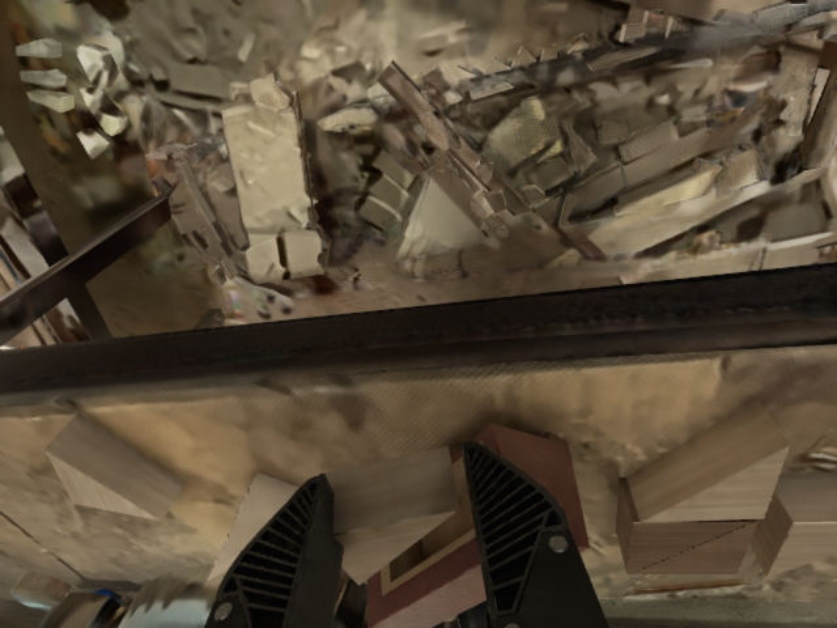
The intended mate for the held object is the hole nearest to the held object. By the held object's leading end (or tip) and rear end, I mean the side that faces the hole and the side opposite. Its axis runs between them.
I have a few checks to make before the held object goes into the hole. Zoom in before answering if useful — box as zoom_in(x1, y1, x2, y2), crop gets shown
zoom_in(300, 248, 680, 628)
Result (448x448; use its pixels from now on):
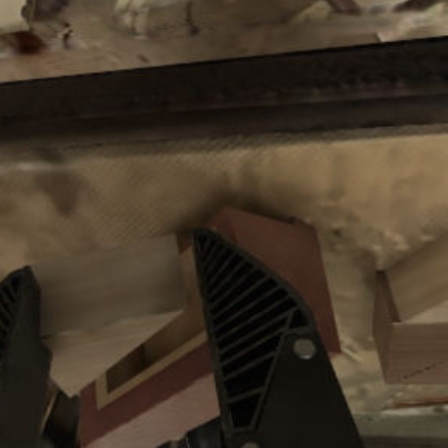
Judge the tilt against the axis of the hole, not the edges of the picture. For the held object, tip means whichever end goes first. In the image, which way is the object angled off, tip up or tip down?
Tip down
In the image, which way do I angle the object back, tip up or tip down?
Tip up
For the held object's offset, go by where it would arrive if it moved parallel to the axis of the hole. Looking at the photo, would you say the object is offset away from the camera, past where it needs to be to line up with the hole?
No
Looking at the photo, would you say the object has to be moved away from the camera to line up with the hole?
Yes
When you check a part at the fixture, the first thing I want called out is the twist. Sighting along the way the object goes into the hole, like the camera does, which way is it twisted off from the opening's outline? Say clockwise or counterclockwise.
counterclockwise
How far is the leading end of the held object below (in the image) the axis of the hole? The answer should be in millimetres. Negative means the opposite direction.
+0.3
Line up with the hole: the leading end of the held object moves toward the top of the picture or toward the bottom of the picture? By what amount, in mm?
0.3 mm up
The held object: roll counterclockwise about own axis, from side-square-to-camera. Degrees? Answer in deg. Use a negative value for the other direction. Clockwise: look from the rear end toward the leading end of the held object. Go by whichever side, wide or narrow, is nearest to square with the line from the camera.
+28
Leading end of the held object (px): (119, 320)
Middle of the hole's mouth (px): (152, 323)
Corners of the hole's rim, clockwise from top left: (102, 326), (202, 245), (219, 321), (107, 394)
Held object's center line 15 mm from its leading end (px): (80, 313)
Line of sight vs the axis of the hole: 56°
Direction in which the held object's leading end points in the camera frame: [0.83, 0.35, 0.43]
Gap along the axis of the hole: 27.1 mm
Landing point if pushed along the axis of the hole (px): (184, 329)
